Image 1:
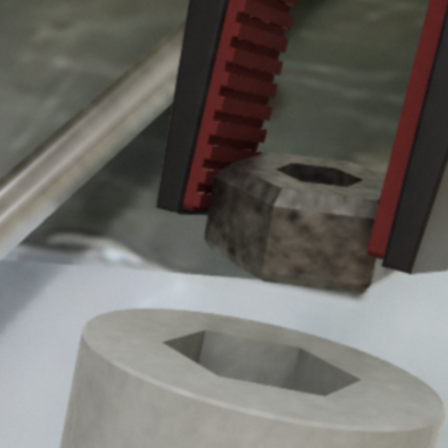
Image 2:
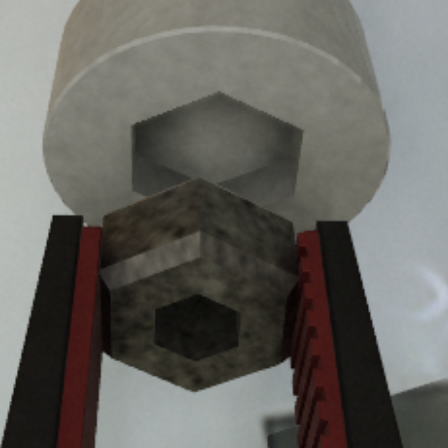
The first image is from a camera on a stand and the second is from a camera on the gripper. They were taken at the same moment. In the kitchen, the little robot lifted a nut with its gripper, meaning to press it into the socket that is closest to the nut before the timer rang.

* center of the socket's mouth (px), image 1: [261, 360]
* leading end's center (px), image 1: [303, 261]
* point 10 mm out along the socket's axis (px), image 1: [273, 306]
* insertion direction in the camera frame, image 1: [-0.17, 0.96, 0.21]
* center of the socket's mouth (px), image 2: [215, 161]
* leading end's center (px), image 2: [196, 249]
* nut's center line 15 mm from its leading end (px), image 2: [196, 325]
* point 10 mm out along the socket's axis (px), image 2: [216, 205]
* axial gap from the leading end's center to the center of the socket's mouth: 1.91 cm
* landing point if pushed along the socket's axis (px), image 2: [195, 160]
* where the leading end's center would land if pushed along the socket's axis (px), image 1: [279, 367]
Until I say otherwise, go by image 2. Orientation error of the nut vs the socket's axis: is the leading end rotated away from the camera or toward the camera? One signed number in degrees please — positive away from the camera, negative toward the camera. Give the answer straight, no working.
7
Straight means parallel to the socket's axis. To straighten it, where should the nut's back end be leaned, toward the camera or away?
It should be leaned away from the camera.
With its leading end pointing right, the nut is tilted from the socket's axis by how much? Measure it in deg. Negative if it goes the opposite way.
0
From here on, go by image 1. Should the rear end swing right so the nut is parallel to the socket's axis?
yes
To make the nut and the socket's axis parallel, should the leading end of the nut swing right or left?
left
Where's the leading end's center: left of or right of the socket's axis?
right
